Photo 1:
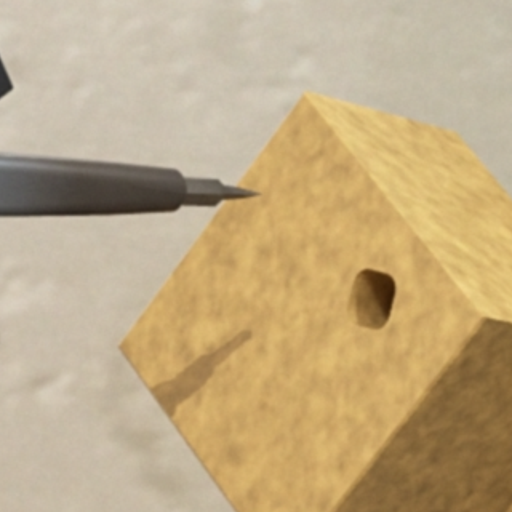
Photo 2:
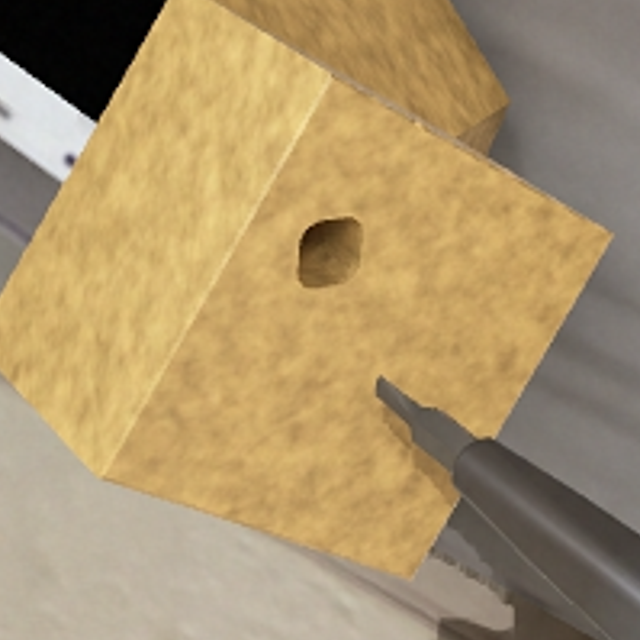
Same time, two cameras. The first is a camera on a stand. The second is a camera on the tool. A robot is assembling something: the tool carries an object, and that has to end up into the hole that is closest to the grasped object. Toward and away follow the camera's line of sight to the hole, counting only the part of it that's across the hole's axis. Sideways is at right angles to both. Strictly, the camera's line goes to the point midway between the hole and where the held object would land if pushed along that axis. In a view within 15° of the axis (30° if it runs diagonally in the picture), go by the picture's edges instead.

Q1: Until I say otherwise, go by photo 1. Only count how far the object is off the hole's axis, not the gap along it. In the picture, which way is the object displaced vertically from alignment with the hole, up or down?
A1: Up
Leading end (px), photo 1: (256, 193)
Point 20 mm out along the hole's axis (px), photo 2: (425, 324)
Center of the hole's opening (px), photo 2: (330, 253)
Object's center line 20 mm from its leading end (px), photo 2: (510, 492)
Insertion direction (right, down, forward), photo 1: [0.64, 0.12, 0.76]
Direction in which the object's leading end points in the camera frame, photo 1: [0.76, 0.00, 0.64]
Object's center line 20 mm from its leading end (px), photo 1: (143, 189)
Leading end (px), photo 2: (376, 384)
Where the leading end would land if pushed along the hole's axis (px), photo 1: (384, 223)
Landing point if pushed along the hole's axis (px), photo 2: (243, 276)
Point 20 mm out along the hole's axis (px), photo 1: (281, 280)
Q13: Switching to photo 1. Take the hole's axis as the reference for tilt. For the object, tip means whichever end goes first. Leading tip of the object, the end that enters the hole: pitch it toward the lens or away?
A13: Away
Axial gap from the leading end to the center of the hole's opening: 2.8 cm
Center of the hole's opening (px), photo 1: (371, 299)
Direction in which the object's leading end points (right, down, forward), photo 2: [-0.67, -0.47, 0.58]
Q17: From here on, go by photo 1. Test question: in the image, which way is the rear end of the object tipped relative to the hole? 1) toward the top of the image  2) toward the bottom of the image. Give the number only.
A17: 2
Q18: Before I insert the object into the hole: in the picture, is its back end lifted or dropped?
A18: Dropped
